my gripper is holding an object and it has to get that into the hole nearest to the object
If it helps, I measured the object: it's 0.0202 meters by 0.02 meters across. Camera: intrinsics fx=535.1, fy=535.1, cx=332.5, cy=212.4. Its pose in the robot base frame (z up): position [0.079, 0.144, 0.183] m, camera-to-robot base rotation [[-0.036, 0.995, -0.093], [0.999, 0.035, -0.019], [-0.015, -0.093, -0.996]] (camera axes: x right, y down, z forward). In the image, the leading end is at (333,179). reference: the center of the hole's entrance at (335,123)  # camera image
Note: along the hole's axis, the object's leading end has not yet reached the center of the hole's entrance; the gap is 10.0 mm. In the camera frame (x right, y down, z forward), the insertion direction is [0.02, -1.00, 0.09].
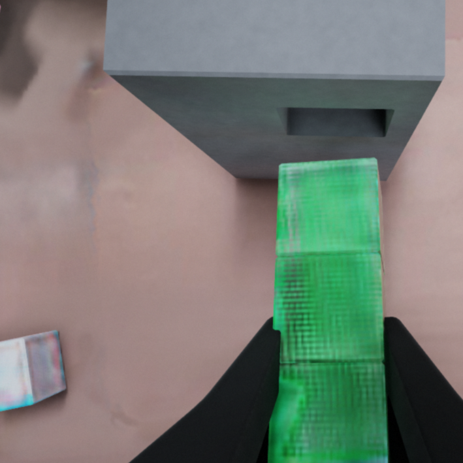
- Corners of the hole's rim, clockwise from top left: (275,107), (395,109), (385,137), (287,135)

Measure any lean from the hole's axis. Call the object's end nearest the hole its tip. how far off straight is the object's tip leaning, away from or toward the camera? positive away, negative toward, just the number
+16.0°

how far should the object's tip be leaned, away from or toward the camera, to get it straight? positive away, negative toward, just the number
-16.0°

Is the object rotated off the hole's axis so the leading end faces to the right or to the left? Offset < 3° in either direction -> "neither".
neither
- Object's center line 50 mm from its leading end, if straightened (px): (328,413)

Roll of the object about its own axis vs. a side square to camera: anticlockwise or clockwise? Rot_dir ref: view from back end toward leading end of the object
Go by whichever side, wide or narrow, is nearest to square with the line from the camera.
Anticlockwise
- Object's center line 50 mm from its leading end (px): (334,423)
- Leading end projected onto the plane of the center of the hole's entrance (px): (334,135)
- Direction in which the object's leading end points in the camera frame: [0.00, -0.93, 0.36]

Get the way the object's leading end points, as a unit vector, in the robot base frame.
[-0.96, -0.04, -0.28]

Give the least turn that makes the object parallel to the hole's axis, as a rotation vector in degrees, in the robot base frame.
[0, 16, -2]

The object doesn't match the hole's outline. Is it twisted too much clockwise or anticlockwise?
anticlockwise

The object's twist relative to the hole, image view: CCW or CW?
CCW

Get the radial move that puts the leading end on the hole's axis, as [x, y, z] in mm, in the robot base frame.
[0.0, 0.3, 10.3]

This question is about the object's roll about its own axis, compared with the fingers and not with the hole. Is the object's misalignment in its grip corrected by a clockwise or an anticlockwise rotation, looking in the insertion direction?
Clockwise

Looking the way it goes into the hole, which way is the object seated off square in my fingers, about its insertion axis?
Counterclockwise

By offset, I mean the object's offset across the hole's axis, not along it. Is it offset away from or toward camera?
Away

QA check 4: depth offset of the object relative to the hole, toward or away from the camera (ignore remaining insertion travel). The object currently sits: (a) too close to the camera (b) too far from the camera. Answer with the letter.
b

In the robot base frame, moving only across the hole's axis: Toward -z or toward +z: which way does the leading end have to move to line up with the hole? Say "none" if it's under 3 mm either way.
+z
